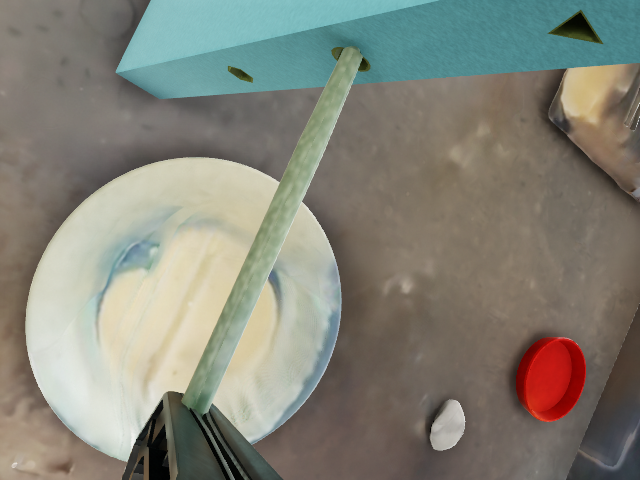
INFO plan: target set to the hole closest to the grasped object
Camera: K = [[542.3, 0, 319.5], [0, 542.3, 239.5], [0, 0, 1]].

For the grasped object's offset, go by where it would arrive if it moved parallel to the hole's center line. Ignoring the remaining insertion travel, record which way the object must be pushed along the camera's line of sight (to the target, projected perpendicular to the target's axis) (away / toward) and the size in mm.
Away, 6.0 mm

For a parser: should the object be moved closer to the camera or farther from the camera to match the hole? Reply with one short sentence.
It should be moved farther from the camera.
